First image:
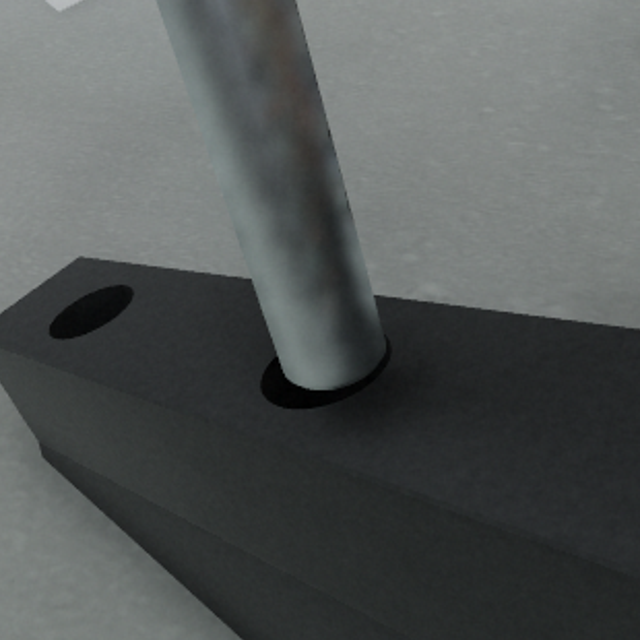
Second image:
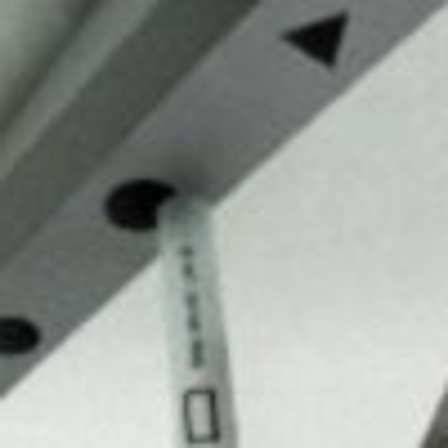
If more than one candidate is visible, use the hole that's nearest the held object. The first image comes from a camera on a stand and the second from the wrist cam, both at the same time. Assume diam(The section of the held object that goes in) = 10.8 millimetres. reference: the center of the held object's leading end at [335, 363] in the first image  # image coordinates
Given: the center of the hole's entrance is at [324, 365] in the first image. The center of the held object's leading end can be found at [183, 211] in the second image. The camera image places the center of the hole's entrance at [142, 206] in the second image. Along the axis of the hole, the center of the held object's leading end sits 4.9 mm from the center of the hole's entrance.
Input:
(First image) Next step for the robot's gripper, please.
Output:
Swing the held object's back end 4 degrees left, pivoting on its leading end. Move the held object 8.5 mm away from the camera. Then guide it straight in.
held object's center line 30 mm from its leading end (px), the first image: [249, 78]
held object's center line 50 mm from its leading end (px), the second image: [204, 417]
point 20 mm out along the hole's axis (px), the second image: [149, 282]
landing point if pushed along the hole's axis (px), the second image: [181, 192]
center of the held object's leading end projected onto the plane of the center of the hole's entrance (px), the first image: [350, 400]
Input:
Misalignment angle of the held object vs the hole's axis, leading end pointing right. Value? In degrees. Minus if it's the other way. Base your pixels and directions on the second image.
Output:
0
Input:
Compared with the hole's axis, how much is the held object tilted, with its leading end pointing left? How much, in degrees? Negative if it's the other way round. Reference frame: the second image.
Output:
0
